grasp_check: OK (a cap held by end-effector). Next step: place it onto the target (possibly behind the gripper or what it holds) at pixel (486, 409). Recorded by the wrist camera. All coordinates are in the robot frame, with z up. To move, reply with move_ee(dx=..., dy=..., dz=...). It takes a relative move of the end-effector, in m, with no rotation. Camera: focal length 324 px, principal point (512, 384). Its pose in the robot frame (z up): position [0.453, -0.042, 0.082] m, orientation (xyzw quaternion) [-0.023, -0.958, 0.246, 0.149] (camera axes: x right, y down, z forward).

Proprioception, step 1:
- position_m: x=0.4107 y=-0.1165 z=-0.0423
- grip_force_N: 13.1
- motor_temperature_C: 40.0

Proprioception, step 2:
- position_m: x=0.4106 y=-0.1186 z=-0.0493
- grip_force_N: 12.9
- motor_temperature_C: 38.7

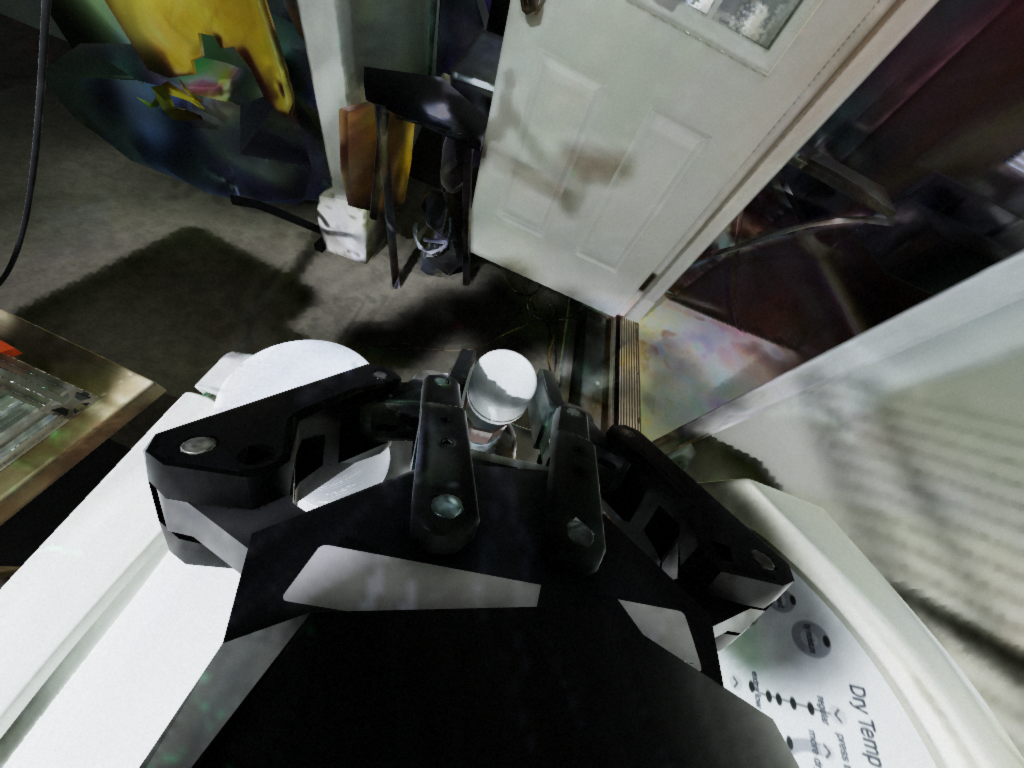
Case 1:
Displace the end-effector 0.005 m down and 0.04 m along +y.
move_ee(dx=0.0000, dy=0.0400, dz=-0.0050)
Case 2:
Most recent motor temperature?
38.7 C
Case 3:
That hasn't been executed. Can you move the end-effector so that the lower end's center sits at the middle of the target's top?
move_ee(dx=0.0048, dy=0.0049, dz=-0.0065)
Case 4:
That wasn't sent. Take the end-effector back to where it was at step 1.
move_ee(dx=0.0001, dy=0.0021, dz=0.0070)
